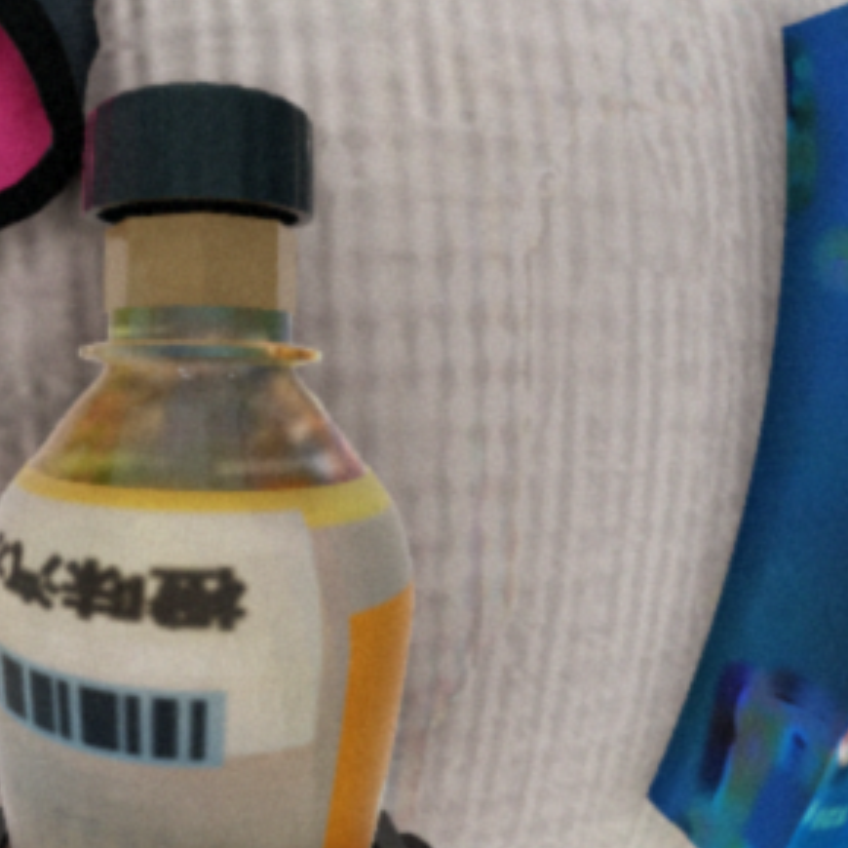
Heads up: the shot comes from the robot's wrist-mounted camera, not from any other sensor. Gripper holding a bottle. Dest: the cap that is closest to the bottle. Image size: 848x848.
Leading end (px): [201, 230]
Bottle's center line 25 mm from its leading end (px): [199, 409]
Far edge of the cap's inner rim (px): [198, 231]
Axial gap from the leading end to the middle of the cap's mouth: 1.9 mm
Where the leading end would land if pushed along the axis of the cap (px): [201, 217]
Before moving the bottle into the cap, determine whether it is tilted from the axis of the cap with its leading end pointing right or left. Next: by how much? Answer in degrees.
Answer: 0.3° left
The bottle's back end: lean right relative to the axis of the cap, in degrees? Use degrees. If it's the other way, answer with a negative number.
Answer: 0.3
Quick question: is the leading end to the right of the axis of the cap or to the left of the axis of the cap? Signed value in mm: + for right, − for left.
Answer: 0.4
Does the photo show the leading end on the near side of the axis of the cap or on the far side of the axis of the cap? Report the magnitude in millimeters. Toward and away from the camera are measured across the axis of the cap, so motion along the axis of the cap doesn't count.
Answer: Hard to tell from this view: probably between 6.0 mm to the near side and 5.0 mm to the far side. I'd look again from closer, or from another side.
